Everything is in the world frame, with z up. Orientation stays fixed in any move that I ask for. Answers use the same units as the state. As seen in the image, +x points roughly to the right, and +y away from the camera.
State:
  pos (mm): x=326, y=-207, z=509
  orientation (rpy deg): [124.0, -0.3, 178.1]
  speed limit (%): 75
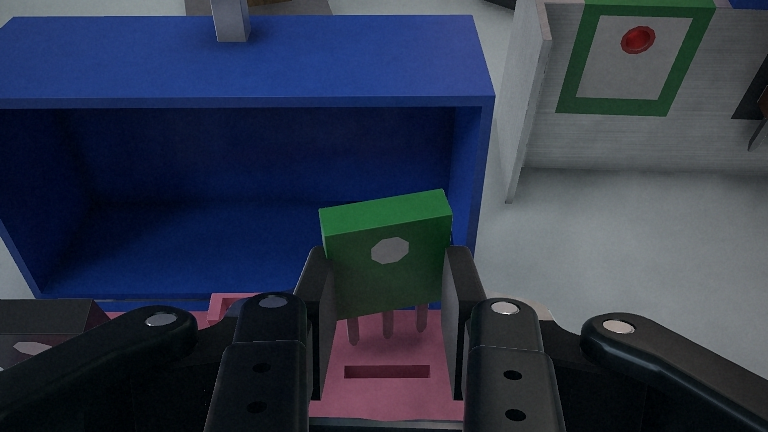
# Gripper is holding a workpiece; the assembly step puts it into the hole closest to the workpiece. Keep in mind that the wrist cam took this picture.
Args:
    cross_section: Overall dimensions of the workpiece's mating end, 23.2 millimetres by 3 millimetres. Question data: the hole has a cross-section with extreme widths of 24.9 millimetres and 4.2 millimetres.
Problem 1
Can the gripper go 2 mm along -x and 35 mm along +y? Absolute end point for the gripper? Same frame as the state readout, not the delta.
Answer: x=324, y=-172, z=509
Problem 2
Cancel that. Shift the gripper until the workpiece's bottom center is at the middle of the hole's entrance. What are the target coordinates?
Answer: x=326, y=-217, z=506
